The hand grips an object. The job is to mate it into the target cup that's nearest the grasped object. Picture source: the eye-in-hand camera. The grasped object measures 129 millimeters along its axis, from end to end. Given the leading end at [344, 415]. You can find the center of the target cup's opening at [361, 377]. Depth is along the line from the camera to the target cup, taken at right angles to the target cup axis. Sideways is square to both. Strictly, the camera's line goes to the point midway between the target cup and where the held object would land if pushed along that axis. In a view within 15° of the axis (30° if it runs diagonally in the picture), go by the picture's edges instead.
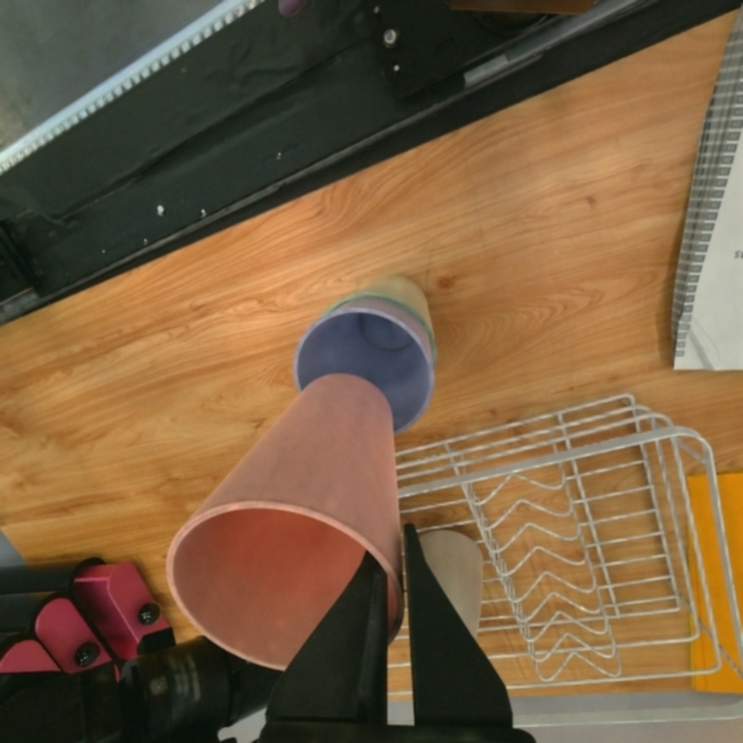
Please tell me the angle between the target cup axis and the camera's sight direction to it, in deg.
27 degrees
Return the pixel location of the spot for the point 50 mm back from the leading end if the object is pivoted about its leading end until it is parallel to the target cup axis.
[322, 461]
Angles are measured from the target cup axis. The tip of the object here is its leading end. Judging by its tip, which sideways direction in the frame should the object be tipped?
Right
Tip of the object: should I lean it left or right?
Right.
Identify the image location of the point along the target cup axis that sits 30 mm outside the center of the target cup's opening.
[351, 400]
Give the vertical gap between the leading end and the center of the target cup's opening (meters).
0.0029 m
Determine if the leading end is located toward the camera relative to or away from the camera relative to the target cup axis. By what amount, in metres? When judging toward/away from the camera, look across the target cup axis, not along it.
Away, 0.0279 m
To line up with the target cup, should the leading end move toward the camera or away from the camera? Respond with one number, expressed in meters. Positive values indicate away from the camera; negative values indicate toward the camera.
-0.0279
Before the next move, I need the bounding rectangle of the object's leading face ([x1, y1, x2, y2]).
[297, 372, 392, 454]
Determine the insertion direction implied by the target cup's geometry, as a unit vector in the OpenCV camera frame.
[0.18, -0.39, 0.90]
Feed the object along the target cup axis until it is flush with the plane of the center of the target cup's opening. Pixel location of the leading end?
[345, 413]
